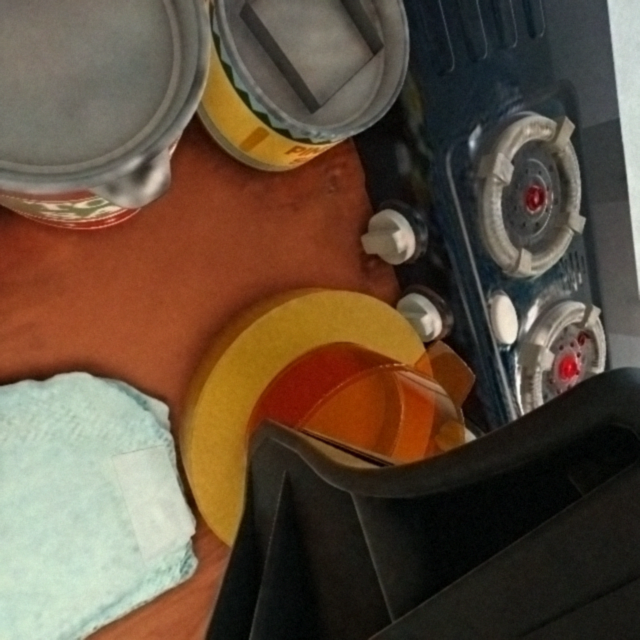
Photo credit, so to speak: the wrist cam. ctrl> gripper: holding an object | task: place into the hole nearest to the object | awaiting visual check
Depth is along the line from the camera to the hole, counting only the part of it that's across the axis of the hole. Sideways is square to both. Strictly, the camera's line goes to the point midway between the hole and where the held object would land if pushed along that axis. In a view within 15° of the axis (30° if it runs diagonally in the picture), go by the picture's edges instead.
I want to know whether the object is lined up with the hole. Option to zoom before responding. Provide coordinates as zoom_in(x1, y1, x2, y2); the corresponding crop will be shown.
zoom_in(100, 220, 490, 610)
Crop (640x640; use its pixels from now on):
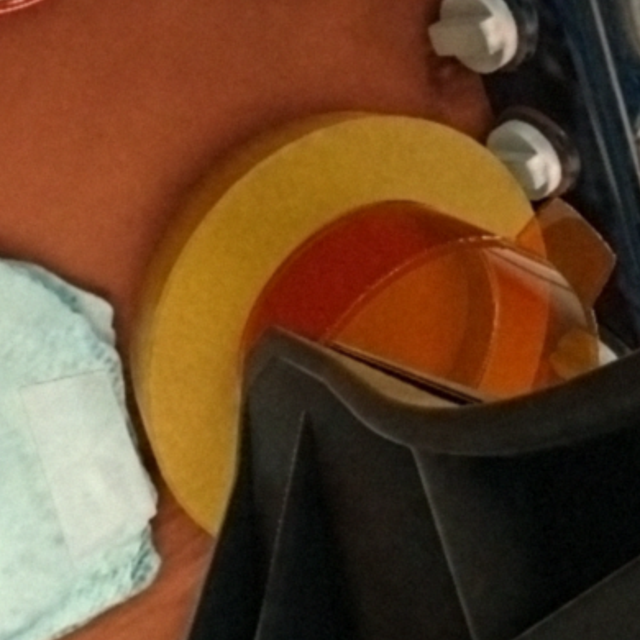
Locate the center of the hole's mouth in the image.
(383, 344)
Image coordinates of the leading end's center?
(380, 344)
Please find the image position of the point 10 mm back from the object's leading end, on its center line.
(398, 362)
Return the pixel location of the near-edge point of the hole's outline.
(279, 264)
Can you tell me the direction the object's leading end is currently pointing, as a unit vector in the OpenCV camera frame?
[-0.45, -0.21, 0.87]
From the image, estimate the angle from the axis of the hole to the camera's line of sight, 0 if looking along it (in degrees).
39°
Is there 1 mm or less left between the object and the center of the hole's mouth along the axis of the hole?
no
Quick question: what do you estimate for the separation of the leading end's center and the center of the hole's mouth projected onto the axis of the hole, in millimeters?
9.1 mm
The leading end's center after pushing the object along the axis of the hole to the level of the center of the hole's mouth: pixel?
(365, 332)
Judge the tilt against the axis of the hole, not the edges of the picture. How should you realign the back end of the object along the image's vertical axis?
Tilt it up
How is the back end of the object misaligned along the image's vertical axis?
Tilted down
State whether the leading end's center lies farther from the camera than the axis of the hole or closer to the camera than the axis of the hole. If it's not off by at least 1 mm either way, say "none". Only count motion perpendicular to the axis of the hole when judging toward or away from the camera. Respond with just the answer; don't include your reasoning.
closer
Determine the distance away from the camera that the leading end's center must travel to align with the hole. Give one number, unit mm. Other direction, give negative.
7.8
